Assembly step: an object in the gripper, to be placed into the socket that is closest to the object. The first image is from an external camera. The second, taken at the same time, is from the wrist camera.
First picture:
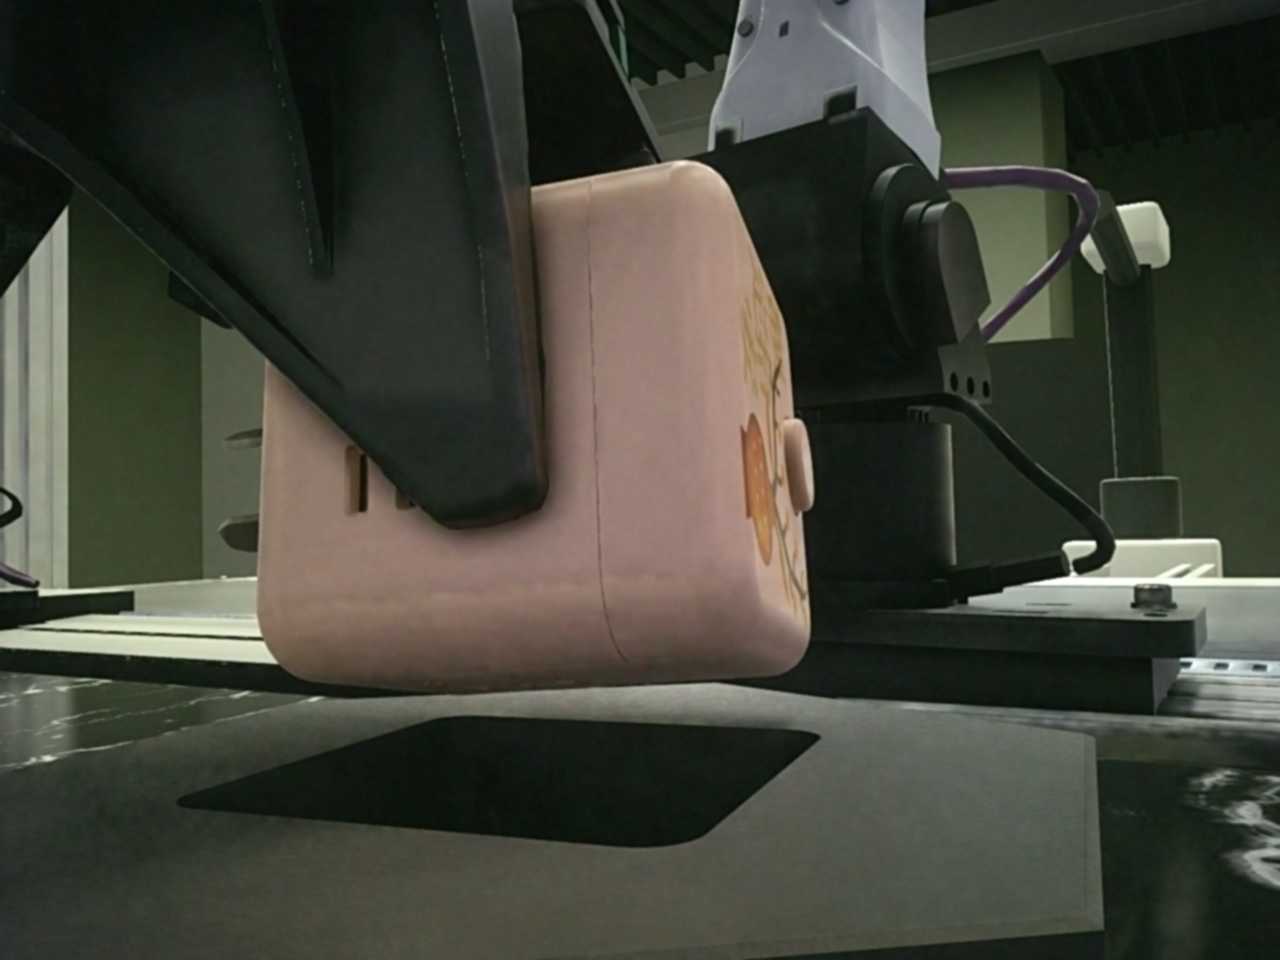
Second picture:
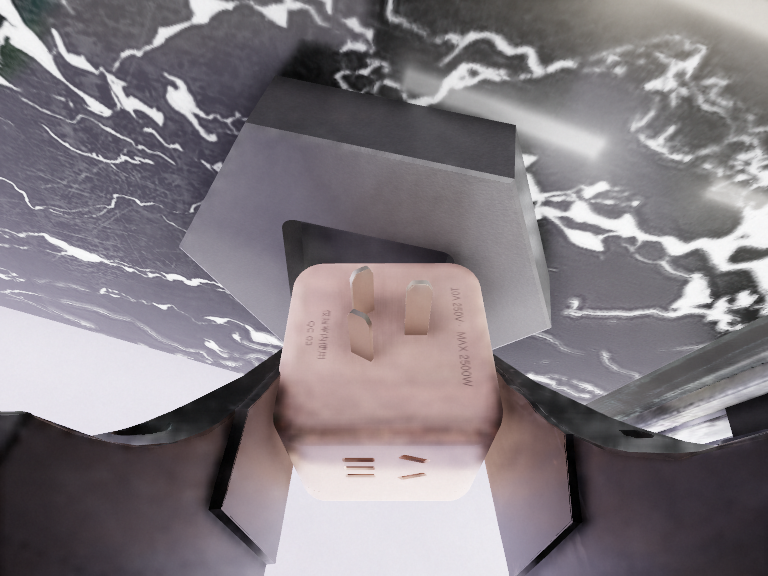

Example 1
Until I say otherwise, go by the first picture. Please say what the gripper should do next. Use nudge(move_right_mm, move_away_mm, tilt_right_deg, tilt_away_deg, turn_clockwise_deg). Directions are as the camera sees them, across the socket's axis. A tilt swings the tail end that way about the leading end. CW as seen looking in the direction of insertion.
nudge(-4.3, -9.9, 0, -11, 7)
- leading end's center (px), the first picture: [565, 678]
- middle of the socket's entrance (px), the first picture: [532, 763]
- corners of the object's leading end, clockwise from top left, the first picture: [269, 682], [740, 649], [801, 676], [451, 698]
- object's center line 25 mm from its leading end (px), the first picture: [560, 490]
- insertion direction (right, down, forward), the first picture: [0.02, 1.00, -0.04]
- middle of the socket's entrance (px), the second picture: [362, 287]
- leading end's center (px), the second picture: [386, 312]
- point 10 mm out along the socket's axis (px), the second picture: [356, 309]
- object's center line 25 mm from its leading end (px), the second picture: [386, 373]
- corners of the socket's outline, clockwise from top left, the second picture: [280, 216], [457, 255], [424, 341], [292, 312]
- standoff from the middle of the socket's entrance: 8.6 mm
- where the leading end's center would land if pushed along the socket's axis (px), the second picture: [390, 293]
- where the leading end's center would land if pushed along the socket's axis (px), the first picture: [567, 746]
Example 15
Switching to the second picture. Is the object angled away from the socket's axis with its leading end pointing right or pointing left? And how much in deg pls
10° left
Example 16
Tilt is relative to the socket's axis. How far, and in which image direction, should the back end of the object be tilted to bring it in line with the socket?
10° to the left
